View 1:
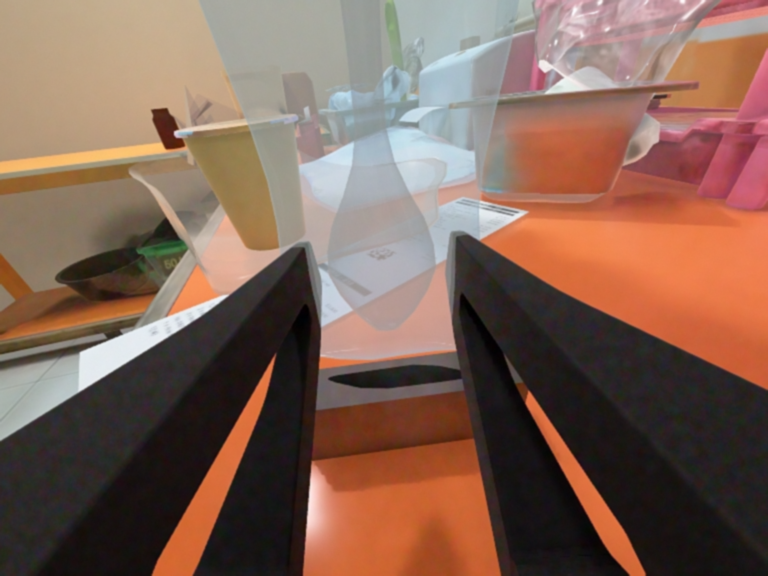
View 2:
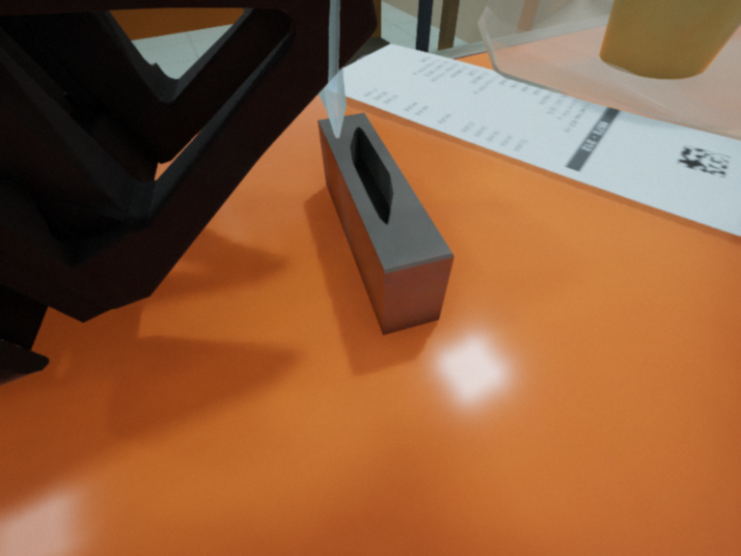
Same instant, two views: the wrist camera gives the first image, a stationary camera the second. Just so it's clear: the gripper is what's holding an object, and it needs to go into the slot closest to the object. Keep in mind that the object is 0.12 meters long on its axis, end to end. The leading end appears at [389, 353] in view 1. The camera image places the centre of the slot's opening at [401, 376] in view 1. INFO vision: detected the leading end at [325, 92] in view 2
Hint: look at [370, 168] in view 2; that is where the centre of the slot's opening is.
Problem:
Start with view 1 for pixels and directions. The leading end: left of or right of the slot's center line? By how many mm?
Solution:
3.1 mm left
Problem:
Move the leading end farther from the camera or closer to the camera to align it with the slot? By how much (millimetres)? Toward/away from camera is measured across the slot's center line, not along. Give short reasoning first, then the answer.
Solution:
View 1: leading end at [389, 353], slot at [401, 376]
View 2: leading end at [325, 92], slot at [370, 168]
Let g be the gap along the axis, d the offset away from view 1's camera, and s the offset to the right in view 1
s ≈ -3.1 mm
In view 1 it looks 6.2 mm out along the axis: 0.65 g + 0.76 d + 0.02 s = 6.2
In view 2 it looks -11.4 mm across the axis (right is positive): 0.97 d + 0.24 s = -11.4
Solving: g = 22.5 mm, d = -11.0 mm
Final answer: 11.0 mm farther
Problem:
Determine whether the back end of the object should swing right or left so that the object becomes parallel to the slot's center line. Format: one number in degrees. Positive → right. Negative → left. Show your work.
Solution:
Leading end at [389, 353]
50 mm back along its center line: [372, 154]
If it were straight, that would be at [367, 156]
The difference has a component of 5.5 px right
At about 5.35 px/mm, that's 5.5 / 5.35 = 1.0 mm
Its back end leans asin(1.0 / 50) = 1° that way, so its leading end points left
Final answer: -1
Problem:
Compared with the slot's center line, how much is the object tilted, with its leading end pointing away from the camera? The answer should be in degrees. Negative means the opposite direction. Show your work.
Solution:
Leading end at [389, 353]
50 mm back along its center line: [372, 154]
If it were straight, that would be at [367, 156]
The difference has a component of 2.1 px farther from the camera
At about 0.9 px/mm, that's 2.1 / 0.9 = 2.3 mm
Its back end leans asin(2.3 / 50) = 3° that way, so its leading end points closer to the camera
Final answer: -3
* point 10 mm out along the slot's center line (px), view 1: [399, 355]
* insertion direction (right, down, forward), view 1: [0.09, 0.84, 0.54]
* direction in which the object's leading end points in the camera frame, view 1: [0.07, 0.86, 0.50]
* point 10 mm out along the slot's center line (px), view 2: [370, 137]
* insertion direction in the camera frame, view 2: [0.02, 0.64, 0.77]
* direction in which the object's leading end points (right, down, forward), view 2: [-0.03, 0.63, 0.77]
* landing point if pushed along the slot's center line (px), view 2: [333, 168]
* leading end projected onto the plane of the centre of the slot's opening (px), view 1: [394, 404]
